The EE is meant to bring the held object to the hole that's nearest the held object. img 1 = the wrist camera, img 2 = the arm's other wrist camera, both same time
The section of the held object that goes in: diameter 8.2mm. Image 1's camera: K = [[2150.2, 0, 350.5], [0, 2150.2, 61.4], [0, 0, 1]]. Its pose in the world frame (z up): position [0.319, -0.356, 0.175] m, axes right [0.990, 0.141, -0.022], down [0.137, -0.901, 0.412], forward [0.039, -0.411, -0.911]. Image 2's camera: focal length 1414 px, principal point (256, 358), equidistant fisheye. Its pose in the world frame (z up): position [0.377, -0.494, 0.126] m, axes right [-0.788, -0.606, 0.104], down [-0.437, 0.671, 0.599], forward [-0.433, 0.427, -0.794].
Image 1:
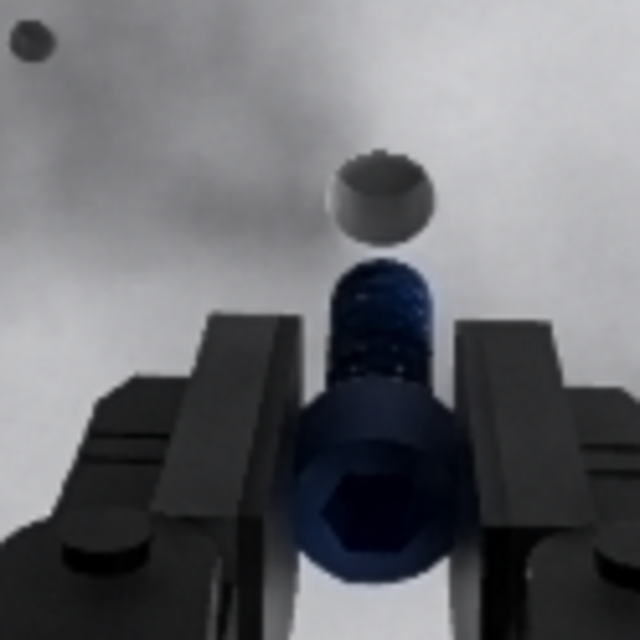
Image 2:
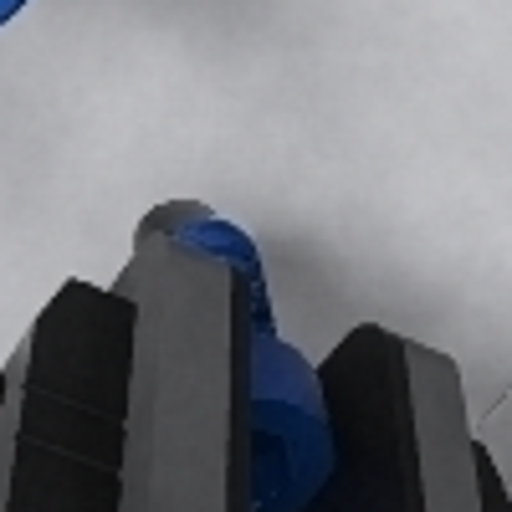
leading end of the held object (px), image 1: (381, 300)
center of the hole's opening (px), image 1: (381, 200)
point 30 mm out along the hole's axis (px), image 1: (377, 396)
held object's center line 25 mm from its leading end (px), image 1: (375, 486)
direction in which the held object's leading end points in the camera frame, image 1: [0.03, -0.43, 0.90]
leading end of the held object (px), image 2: (210, 257)
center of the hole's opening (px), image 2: (181, 242)
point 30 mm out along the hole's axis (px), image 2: (205, 450)
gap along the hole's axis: 9.0 mm
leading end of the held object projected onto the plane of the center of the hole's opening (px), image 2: (202, 205)
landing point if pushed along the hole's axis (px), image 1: (382, 246)
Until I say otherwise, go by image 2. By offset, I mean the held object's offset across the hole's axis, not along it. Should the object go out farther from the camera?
Yes
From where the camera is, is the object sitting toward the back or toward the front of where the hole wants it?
front
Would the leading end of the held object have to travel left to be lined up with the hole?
yes
